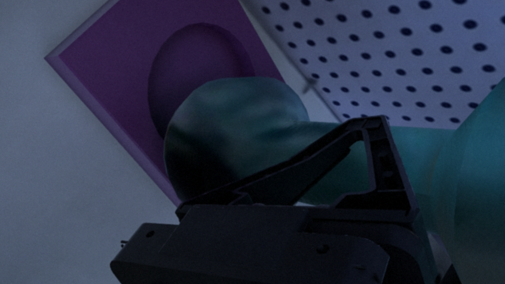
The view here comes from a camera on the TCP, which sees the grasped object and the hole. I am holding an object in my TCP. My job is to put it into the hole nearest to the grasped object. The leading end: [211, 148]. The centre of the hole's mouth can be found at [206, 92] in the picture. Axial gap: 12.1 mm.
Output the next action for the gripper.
Shift the object 30.7 mm toward the top of the picture and 1.7 mm away from the viewer. Then slide it straight in.
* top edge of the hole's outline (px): [213, 23]
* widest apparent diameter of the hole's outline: 138 px
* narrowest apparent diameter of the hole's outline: 109 px
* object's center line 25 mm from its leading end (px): [242, 152]
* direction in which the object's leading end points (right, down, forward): [-0.60, -0.11, 0.79]
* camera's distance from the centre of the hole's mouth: 26.3 cm
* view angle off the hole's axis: 37 degrees
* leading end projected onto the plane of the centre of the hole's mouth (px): [199, 145]
